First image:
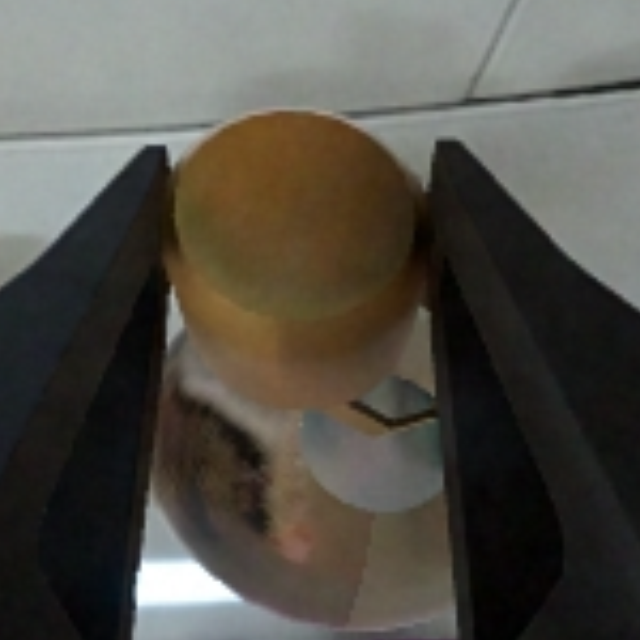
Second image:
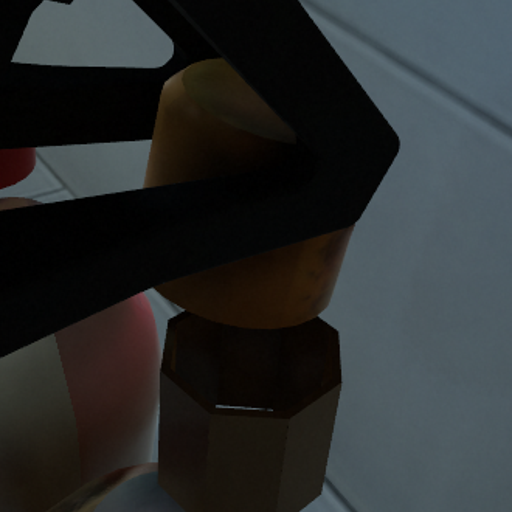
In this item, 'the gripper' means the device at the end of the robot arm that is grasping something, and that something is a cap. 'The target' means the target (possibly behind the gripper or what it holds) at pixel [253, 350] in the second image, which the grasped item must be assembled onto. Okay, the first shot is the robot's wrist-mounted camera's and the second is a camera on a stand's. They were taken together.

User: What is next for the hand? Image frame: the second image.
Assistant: Swing the cap's upper end 10° left and 6° closer to the camera, pivoting on its lower end. Shift the cap 4.0 mm right and 15.5 mm closer to the camera. Then slide it straight on.
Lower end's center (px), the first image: [299, 302]
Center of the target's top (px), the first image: [402, 336]
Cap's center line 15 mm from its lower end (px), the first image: [303, 258]
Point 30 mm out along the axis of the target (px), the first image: [439, 296]
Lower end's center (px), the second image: [235, 262]
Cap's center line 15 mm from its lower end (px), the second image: [258, 183]
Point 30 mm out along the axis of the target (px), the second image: [270, 185]
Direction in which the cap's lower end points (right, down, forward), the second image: [-0.28, 0.83, 0.48]
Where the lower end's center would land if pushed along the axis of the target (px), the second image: [233, 282]
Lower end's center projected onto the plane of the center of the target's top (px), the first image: [298, 307]
